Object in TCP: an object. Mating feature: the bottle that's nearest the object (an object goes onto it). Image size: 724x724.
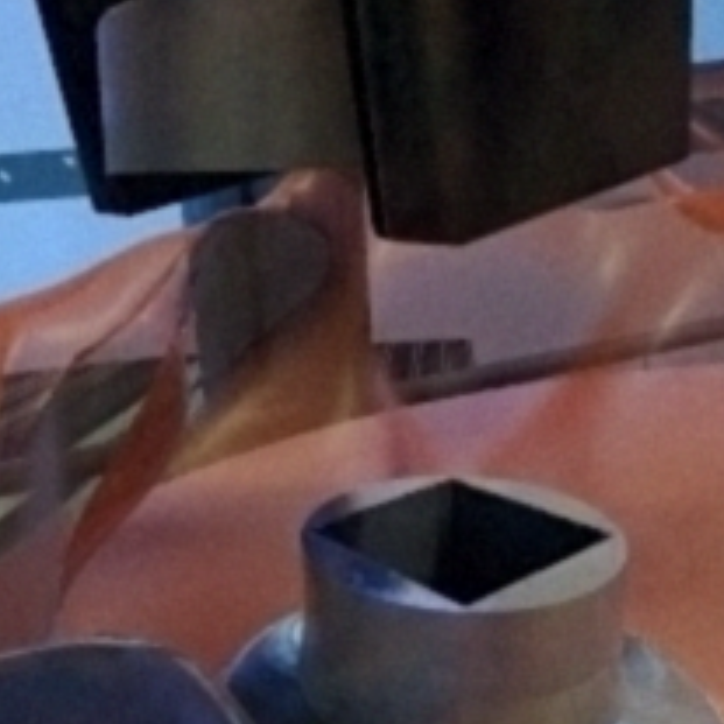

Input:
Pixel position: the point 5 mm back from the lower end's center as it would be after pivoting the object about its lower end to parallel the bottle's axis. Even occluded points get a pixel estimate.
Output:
[342, 104]

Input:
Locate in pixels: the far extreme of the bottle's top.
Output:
[449, 475]

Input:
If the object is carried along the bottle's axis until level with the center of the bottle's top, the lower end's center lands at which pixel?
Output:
[354, 548]

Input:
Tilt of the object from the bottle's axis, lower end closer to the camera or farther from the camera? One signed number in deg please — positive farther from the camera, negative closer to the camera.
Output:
-0.6

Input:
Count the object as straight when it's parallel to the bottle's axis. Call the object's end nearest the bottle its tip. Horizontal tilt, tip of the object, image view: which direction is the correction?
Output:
Right

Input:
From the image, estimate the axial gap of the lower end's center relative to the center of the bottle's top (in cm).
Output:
3.52 cm

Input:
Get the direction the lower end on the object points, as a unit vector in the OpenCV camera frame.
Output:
[0.02, 0.95, 0.30]

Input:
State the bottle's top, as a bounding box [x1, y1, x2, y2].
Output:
[299, 475, 627, 611]

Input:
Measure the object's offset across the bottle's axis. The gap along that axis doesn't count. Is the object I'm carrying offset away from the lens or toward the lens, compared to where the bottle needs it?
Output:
It's offset toward the lens.

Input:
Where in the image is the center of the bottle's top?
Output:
[457, 531]

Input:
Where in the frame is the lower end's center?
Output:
[344, 168]

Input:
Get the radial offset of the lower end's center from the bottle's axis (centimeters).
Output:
1.07 cm

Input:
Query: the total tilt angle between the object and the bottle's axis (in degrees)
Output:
2.4 degrees
